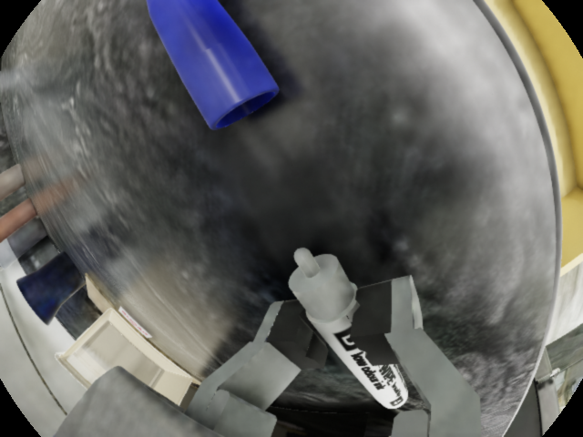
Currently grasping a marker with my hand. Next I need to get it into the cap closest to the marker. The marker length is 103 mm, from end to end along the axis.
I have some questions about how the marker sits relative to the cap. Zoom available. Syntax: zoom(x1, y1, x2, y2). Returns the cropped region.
zoom(60, 60, 390, 390)
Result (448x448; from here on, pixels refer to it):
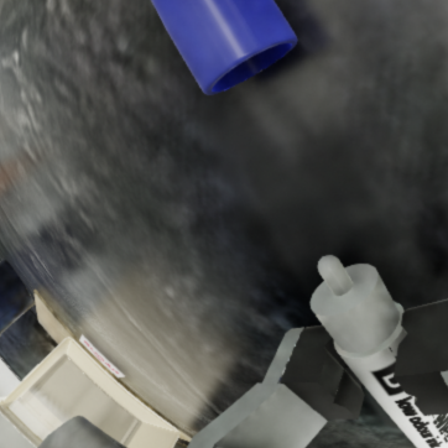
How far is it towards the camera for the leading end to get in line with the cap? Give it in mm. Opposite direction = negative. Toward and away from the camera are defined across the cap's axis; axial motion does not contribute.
-4.8
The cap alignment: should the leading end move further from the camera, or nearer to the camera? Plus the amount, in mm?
further, 4.8 mm
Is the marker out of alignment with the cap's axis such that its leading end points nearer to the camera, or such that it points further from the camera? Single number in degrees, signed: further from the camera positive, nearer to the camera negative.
1
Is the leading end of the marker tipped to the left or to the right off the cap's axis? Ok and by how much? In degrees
0°
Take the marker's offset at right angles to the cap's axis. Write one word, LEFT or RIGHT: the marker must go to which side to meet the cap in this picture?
RIGHT
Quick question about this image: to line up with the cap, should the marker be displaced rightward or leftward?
It should be displaced rightward.
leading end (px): [323, 257]
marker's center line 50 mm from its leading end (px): [416, 400]
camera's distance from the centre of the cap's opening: 5.4 cm
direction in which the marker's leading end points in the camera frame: [-0.50, -0.82, -0.29]
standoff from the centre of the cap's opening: 33.6 mm
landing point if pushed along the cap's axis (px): [215, 82]
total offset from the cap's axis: 7.8 mm
